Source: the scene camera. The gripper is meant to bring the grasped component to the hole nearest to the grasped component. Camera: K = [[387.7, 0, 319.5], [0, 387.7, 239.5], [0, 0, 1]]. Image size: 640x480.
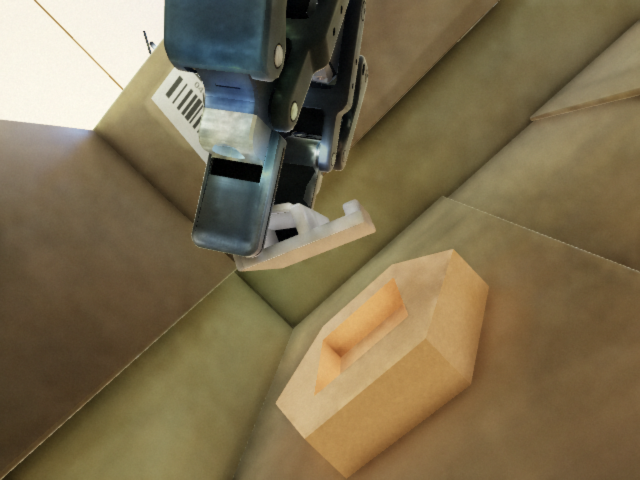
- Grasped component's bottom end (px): (315, 249)
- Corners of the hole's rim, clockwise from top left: (322, 340), (393, 277), (408, 315), (313, 396)
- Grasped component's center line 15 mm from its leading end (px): (301, 210)
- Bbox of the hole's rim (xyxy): [313, 277, 408, 396]
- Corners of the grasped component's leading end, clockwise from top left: (237, 272), (365, 221), (376, 231), (281, 268)
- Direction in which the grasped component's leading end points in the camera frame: [0.34, 0.93, -0.12]
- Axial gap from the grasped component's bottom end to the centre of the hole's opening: 35.1 mm
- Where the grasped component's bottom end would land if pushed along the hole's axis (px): (384, 318)

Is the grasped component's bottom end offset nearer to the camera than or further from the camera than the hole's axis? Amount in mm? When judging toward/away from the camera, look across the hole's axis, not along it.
Nearer, 12.5 mm

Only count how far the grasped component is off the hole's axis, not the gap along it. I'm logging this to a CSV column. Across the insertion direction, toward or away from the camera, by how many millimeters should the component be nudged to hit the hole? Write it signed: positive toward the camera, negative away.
-12.5

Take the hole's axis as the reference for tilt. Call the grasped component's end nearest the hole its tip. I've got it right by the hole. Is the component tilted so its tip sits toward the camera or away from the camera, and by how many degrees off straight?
Tip toward the camera, 11°

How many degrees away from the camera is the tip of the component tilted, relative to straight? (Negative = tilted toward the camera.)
-11°

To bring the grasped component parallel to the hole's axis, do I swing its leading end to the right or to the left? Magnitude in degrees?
Right, 25°

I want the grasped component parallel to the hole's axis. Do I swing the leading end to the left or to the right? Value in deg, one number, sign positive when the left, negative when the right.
-25

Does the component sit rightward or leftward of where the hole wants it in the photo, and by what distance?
Rightward, 9.7 mm

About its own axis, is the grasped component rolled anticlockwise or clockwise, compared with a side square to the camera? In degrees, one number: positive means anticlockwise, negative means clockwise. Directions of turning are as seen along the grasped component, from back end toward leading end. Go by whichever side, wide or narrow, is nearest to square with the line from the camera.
-12
